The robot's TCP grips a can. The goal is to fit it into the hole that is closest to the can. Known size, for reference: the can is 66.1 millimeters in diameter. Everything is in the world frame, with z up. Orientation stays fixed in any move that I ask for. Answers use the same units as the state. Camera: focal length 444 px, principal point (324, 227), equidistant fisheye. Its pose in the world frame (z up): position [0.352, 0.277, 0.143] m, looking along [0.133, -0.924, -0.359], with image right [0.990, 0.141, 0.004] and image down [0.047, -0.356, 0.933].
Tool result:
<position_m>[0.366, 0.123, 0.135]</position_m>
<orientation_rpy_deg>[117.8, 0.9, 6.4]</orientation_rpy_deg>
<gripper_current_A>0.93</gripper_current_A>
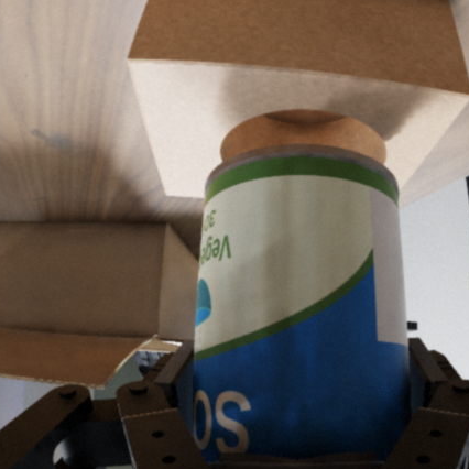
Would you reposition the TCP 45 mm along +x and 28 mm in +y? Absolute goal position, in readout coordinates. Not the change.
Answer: [0.411, 0.151, 0.135]
